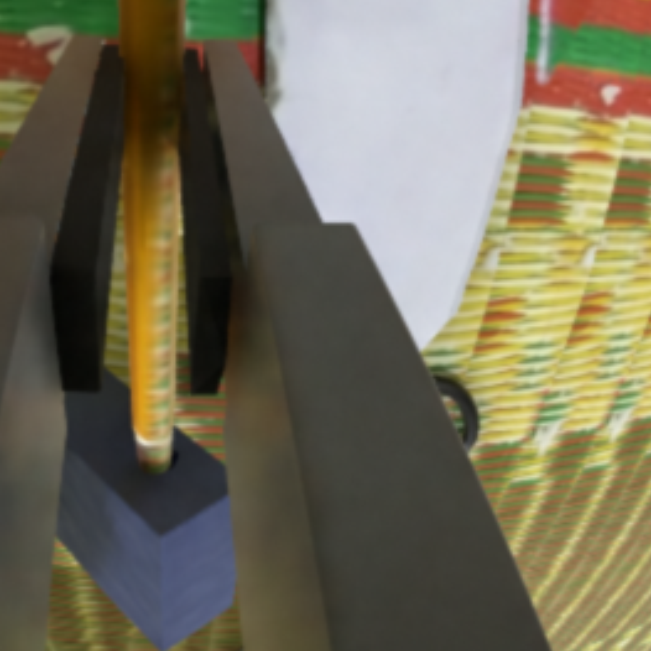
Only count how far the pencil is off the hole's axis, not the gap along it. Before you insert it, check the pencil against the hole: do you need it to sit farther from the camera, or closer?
Farther
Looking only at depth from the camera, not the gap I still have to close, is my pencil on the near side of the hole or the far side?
It's on the near side.
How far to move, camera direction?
2.1 mm away from the camera.
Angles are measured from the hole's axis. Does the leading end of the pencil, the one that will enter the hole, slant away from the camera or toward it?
away
